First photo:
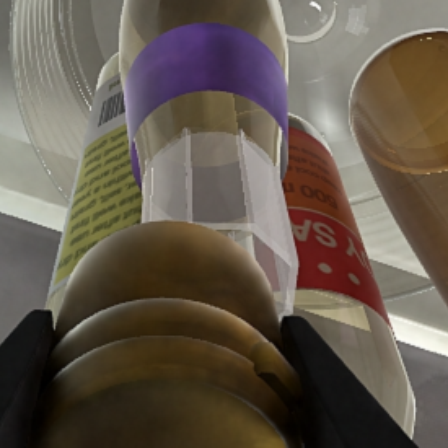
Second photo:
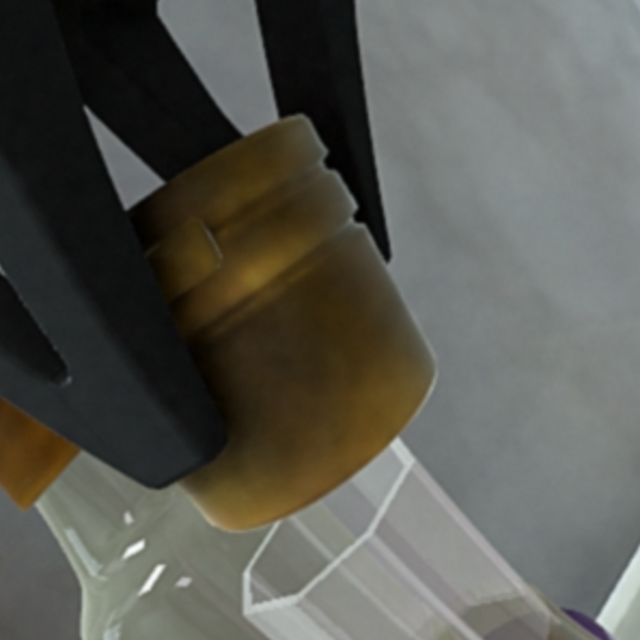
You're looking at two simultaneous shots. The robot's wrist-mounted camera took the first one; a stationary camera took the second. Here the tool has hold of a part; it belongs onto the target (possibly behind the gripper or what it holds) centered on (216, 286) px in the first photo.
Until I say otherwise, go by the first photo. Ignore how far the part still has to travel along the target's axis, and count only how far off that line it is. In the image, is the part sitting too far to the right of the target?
No

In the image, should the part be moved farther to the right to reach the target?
Yes

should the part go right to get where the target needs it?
yes

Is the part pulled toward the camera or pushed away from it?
pulled

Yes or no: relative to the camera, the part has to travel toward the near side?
No

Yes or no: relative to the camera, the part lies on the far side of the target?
No

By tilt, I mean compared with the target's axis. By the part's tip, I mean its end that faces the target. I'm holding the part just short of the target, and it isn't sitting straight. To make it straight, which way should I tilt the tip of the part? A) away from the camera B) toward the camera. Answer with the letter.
B
